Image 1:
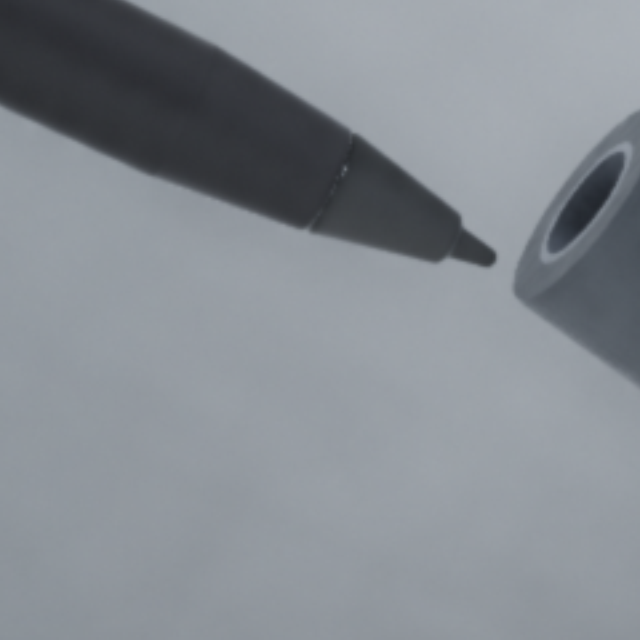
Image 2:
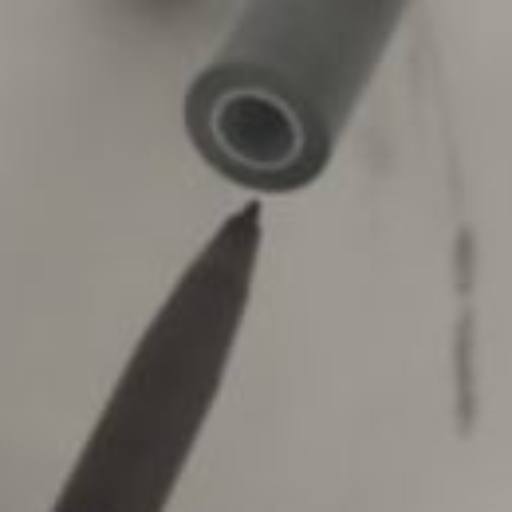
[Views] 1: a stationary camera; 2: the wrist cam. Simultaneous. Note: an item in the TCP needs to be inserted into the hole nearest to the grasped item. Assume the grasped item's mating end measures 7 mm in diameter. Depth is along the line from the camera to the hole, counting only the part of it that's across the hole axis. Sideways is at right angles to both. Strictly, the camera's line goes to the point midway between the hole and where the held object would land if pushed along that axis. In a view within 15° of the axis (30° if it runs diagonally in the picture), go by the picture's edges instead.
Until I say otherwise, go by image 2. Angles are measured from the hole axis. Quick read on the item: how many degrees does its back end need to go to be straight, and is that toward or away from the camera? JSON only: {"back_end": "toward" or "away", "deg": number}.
{"back_end": "toward", "deg": 10}

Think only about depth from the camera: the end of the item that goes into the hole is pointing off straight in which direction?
Toward the camera

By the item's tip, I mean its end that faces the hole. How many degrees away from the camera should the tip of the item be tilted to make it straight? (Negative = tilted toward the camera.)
10°

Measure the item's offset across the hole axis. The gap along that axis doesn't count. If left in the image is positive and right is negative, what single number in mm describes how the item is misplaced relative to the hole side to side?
-3.5 mm

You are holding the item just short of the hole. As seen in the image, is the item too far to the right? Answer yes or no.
Yes

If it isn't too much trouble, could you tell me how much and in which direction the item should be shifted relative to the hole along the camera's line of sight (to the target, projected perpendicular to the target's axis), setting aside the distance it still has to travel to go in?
5.6 mm toward the camera

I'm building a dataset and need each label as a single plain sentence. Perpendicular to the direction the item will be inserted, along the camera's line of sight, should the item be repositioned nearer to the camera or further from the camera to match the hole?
It should be repositioned nearer to the camera.

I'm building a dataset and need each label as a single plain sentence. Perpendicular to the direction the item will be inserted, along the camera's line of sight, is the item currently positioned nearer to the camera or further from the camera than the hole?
It is positioned further from the camera.
